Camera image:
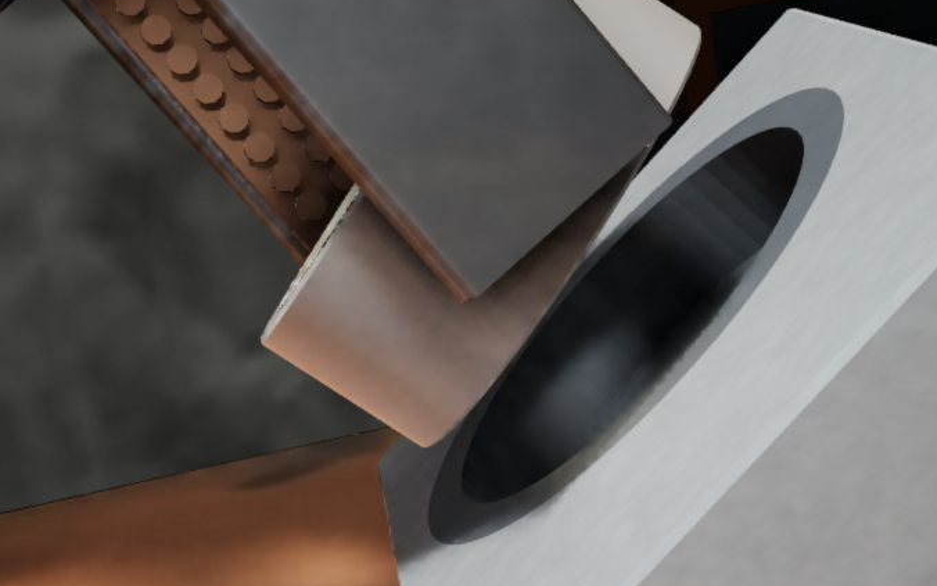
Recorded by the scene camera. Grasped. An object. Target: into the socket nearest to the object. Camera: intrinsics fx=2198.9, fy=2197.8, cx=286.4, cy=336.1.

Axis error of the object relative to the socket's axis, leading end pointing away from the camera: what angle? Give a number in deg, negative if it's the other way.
-6
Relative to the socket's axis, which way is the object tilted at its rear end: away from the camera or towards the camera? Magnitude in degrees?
away, 6 deg
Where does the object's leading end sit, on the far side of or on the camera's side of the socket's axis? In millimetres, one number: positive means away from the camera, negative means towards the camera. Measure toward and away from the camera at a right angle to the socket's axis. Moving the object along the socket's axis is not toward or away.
-6.8
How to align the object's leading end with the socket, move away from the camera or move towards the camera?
away
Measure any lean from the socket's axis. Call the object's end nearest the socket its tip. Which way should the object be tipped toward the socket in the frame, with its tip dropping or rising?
dropping
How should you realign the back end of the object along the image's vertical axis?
Tilt it up
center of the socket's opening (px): (625, 312)
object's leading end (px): (559, 239)
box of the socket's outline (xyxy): [461, 127, 802, 503]
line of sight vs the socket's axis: 76 deg
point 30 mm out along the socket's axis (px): (391, 108)
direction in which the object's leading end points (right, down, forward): [0.84, 0.54, 0.03]
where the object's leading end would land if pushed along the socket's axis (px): (647, 316)
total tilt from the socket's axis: 10 deg
